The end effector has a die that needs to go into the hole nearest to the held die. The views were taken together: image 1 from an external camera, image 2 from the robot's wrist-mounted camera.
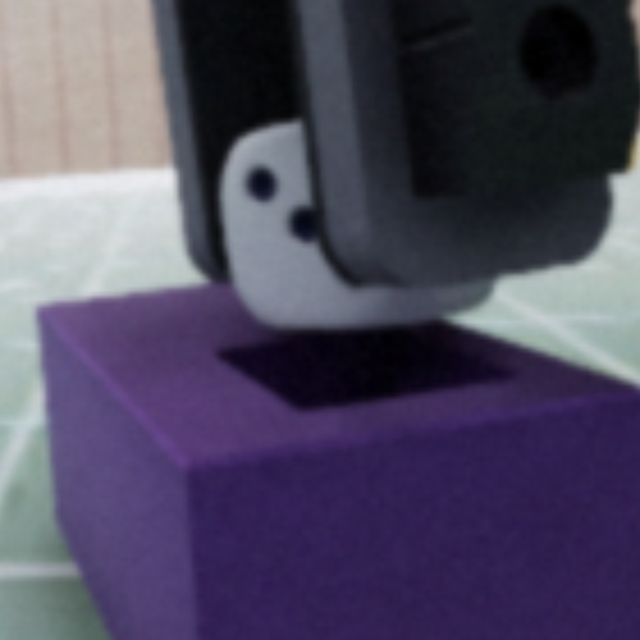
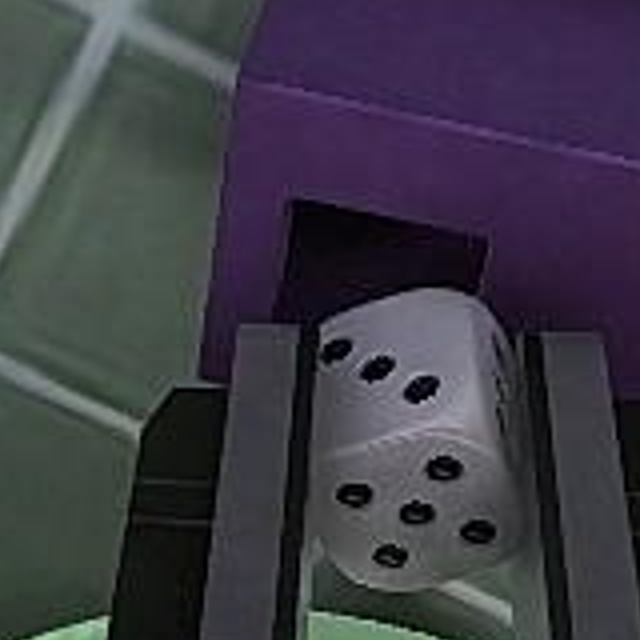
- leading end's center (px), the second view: [414, 365]
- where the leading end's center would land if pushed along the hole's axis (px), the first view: [373, 342]
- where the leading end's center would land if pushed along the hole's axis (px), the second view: [418, 347]
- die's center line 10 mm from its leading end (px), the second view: [415, 449]
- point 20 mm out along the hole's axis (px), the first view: [341, 121]
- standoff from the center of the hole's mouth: 2.4 mm
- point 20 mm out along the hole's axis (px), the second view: [335, 460]
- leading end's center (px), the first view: [372, 316]
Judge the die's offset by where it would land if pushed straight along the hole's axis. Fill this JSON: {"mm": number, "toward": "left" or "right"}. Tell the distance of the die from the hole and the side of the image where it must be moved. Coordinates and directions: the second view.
{"mm": 4.7, "toward": "left"}
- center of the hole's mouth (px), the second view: [374, 297]
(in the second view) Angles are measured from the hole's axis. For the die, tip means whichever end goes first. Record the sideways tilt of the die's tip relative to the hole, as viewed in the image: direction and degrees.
Left, 8.3°
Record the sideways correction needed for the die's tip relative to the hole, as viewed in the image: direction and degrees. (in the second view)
Right, 8.3°
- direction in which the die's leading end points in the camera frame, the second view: [0.01, -0.54, 0.84]
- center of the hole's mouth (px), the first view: [353, 363]
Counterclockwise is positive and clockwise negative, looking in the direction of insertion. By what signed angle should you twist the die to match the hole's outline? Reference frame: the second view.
-30.8°
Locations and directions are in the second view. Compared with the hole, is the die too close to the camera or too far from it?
Too far
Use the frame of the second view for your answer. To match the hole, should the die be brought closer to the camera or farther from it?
Closer
